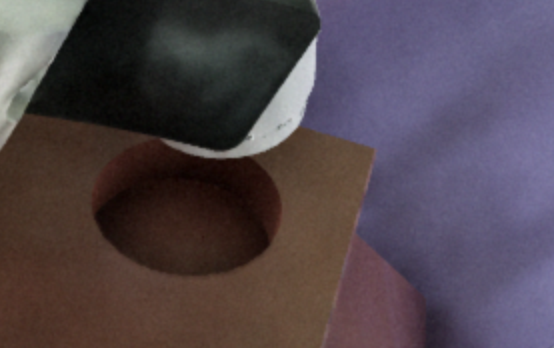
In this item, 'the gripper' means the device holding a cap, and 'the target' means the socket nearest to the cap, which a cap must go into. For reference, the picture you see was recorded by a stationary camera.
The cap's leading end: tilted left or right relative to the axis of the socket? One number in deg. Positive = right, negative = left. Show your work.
Leading end at (223, 99)
10 mm back along its center line: (225, 40)
If it were straight, that would be at (236, 39)
The difference has a component of 10.6 px left
At about 8.5 px/mm, that's 10.6 / 8.5 = 1.2 mm
Its tail end leans asin(1.2 / 10) = 7° that way, so its leading end points right
Answer: +7
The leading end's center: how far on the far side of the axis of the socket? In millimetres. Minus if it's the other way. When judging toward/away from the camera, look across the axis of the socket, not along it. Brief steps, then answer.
Leading end at (223, 99), socket at (189, 202)
Gap along the axis ≈ 9.8 mm
Pushed straight in, it lands at (211, 152)
Its miss has a component of 52.5 px farther from the camera
Scale that way ≈ 5.72 px/mm
Offset = 52.5 / 5.72 = 9.2 mm
Answer: +9.2
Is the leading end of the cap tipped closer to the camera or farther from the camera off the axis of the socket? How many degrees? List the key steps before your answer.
If it were straight, the cap would be seen about 48° from end-on
It's seen about 45° from end-on
Its tail end leans 48 - 45 = 3° closer to the camera, so its leading end points farther from the camera
Answer: farther, 3 degrees
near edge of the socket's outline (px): (173, 274)
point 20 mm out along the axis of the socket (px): (215, 85)
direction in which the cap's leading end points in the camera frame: [-0.20, 0.75, 0.63]
